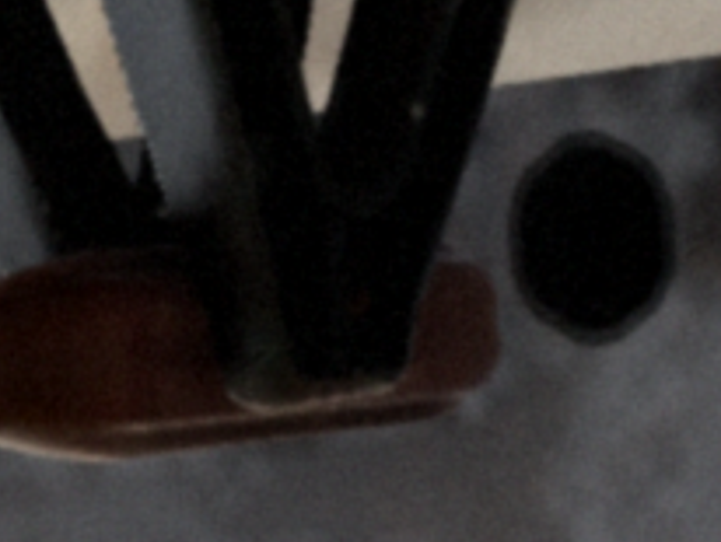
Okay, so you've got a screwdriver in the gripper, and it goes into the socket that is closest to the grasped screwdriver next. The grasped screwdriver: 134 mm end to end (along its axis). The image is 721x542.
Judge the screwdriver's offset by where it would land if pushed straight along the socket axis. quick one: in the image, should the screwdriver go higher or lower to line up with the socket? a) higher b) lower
a
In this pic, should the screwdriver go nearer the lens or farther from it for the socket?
Nearer
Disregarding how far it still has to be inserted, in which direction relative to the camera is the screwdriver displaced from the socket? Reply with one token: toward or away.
away
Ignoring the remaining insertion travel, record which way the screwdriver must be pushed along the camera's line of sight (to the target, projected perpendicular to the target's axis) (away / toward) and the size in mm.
Toward, 4 mm
